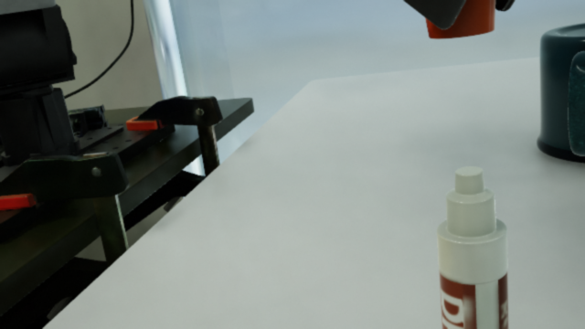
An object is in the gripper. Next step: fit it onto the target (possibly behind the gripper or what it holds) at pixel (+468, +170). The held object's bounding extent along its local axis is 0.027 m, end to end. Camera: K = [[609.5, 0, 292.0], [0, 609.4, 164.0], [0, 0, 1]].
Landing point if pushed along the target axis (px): (468, 164)
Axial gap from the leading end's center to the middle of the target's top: 32.5 mm
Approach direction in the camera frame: [0.14, 0.95, 0.29]
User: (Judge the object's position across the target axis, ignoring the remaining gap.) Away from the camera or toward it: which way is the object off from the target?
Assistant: away
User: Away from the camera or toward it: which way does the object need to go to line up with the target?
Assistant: toward
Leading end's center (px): (461, 34)
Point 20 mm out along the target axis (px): (464, 90)
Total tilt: 1°
